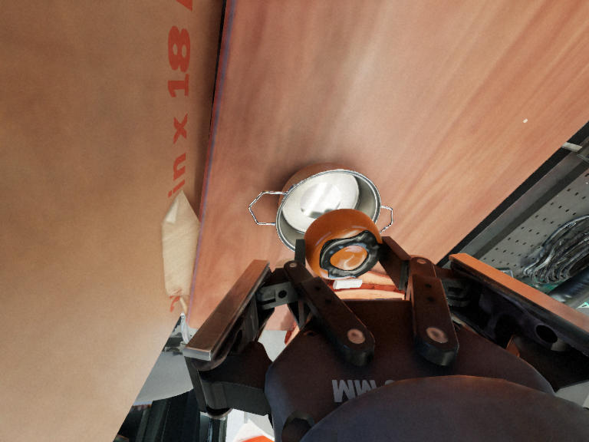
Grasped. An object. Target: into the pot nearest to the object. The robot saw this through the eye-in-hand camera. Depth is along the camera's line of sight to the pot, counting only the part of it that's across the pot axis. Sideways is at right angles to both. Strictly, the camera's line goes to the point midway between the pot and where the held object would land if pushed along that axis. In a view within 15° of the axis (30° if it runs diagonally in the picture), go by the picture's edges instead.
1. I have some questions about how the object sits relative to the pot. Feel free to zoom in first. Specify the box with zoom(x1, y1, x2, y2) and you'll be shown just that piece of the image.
zoom(250, 120, 430, 300)
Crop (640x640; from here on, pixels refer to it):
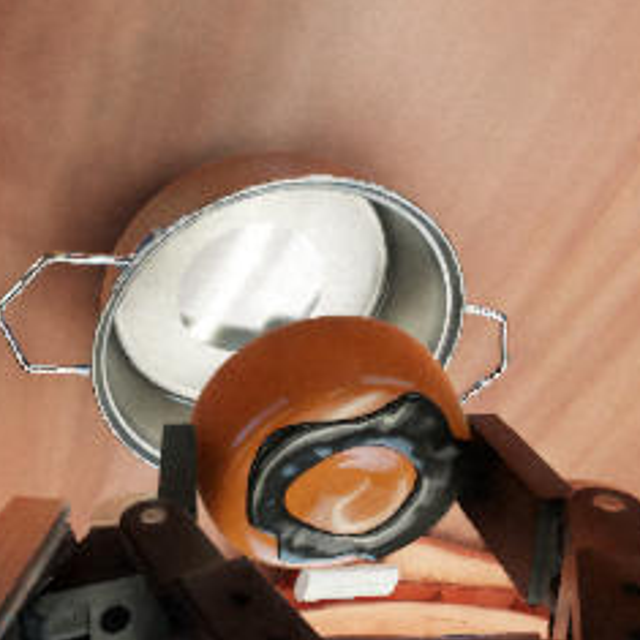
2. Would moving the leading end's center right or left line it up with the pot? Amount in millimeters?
0 mm
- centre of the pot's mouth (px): (280, 356)
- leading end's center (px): (308, 412)
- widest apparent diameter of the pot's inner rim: 379 px
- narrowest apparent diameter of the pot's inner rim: 283 px
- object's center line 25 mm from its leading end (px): (345, 490)
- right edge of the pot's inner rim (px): (458, 275)
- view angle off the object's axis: 46°
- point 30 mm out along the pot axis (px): (317, 435)
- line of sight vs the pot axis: 41°
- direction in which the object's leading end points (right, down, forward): [-0.15, -0.60, 0.79]
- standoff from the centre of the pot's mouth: 23 mm
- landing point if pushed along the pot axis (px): (281, 355)
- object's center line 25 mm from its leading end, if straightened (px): (345, 491)
